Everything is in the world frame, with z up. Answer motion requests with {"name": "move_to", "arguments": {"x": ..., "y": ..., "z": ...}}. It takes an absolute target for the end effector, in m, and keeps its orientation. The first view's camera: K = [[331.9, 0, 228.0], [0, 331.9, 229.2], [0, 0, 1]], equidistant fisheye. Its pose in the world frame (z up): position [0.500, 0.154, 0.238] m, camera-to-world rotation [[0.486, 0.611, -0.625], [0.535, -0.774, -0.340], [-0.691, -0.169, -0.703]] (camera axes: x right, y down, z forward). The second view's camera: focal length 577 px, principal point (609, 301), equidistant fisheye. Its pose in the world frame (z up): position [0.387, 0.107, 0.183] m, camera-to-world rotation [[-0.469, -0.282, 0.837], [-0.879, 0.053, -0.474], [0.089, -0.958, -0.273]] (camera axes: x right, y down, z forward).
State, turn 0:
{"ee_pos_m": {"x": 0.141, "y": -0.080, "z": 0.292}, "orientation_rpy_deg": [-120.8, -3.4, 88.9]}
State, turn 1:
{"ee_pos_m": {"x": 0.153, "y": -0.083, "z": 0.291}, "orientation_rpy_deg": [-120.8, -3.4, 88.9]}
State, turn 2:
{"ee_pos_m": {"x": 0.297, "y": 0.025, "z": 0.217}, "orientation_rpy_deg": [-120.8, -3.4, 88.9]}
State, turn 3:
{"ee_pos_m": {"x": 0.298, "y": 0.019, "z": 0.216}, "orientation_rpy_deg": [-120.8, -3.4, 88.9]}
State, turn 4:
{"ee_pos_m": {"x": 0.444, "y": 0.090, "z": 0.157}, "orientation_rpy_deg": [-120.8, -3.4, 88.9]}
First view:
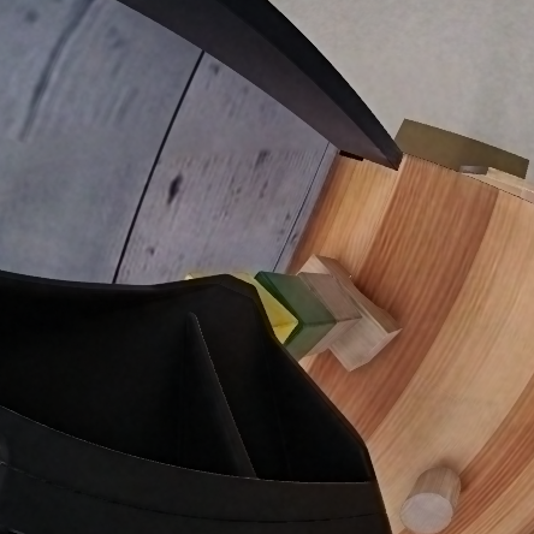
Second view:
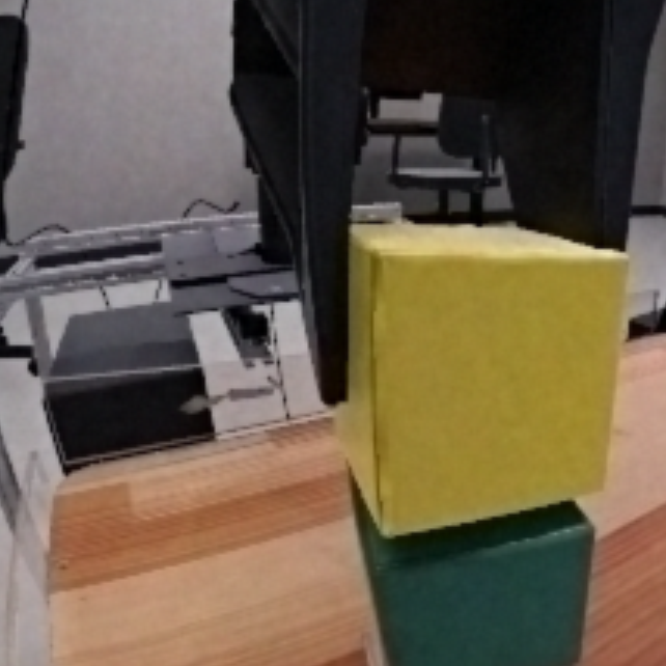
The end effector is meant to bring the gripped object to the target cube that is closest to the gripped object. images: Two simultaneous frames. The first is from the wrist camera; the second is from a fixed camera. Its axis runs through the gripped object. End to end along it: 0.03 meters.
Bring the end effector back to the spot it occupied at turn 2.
{"name": "move_to", "arguments": {"x": 0.297, "y": 0.025, "z": 0.217}}

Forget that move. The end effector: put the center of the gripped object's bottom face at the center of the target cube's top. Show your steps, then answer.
Now at {"x": 0.444, "y": 0.090, "z": 0.157}
Move by {"x": 0.000, "y": 0.000, "z": -0.003}
x: 0.444 + 0.000 = 0.444
y: 0.090 + 0.000 = 0.090
z: 0.157 - 0.003 = 0.154
=> {"name": "move_to", "arguments": {"x": 0.444, "y": 0.090, "z": 0.154}}
